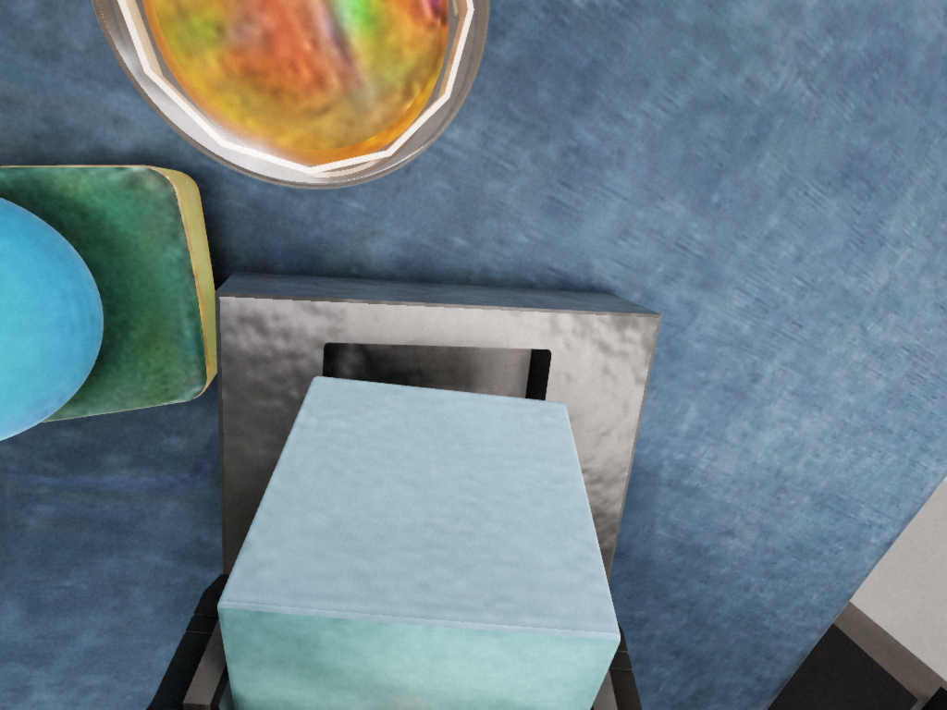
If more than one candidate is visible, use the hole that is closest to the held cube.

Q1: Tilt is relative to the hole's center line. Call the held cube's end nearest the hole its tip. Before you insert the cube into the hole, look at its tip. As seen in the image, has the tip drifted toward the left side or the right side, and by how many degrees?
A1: The right side, 16 degrees

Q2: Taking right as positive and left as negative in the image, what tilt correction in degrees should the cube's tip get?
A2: -16°

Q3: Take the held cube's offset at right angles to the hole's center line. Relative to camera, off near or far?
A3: Near

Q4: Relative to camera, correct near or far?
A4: Far

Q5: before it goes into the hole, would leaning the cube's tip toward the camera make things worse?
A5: yes

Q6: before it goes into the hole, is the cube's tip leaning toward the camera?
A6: yes

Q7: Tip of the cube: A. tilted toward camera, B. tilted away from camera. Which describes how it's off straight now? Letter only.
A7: A

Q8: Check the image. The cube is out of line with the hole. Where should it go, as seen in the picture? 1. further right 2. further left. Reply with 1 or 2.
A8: 1

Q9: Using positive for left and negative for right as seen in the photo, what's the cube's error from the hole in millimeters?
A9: +4.3 mm

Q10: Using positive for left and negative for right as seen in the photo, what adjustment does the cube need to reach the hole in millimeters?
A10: -4.3 mm
